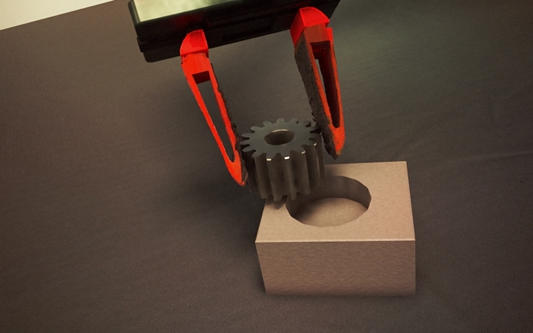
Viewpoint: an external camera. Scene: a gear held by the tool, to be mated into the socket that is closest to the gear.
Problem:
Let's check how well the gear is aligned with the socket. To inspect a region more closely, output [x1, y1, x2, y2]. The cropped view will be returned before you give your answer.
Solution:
[160, 33, 460, 333]
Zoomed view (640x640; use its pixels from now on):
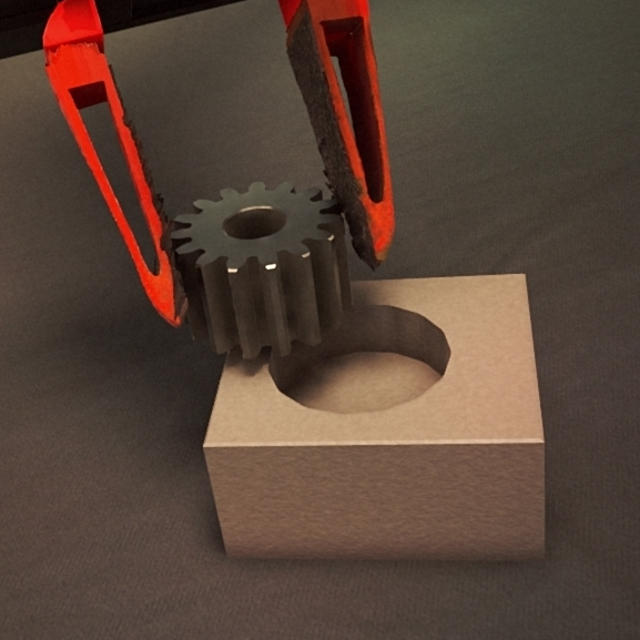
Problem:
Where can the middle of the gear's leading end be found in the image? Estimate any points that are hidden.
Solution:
[268, 309]
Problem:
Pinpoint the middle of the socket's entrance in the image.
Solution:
[358, 355]
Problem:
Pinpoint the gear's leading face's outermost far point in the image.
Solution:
[264, 265]
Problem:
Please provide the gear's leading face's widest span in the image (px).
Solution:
167
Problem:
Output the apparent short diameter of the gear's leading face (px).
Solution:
93
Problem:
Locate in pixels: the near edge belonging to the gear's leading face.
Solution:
[272, 359]
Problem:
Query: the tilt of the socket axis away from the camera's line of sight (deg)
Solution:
53
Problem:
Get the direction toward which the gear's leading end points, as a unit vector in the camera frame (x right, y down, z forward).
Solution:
[0.15, 0.83, 0.53]
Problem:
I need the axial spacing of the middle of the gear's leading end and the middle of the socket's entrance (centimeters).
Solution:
0.6
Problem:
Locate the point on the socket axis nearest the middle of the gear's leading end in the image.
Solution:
[355, 334]
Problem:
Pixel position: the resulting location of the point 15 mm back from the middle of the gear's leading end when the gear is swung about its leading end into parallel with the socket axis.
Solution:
[260, 258]
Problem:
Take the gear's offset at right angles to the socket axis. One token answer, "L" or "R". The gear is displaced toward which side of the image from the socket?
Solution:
L
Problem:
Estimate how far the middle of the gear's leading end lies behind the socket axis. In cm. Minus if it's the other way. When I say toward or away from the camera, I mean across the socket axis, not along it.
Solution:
1.6
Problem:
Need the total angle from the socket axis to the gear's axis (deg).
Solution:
0
